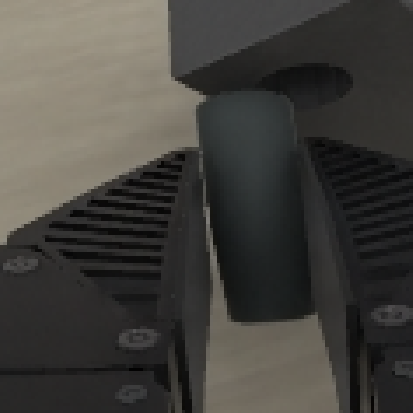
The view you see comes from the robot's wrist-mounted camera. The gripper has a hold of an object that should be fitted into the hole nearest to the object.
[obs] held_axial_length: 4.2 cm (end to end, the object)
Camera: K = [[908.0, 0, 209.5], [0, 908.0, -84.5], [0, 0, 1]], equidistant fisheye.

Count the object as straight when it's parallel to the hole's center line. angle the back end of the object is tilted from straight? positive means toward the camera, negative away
-11°
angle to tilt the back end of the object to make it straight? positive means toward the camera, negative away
+11°
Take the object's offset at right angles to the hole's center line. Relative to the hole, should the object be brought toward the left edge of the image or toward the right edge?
It should be brought toward the right edge.
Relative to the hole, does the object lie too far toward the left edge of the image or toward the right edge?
It lies too far toward the left edge.
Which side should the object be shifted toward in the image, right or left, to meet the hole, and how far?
Right, 11.8 mm
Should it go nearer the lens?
No
